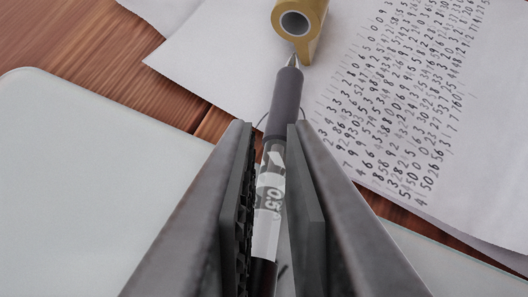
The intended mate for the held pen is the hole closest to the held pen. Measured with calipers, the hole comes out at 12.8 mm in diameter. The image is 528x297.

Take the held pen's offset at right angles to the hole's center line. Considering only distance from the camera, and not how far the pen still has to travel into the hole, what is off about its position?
It is too far from the camera

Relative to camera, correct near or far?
Near

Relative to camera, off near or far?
Far

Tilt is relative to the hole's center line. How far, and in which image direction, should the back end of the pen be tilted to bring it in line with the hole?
6.2° to the left

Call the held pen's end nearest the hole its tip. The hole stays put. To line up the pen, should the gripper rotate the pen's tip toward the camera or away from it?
Rotate the tip 12.4° toward the camera.

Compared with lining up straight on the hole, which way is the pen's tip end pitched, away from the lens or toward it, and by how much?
Away from the lens, 12.4°

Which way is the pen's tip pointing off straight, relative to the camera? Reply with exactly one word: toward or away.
away

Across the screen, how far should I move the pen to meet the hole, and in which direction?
4.3 mm to the left
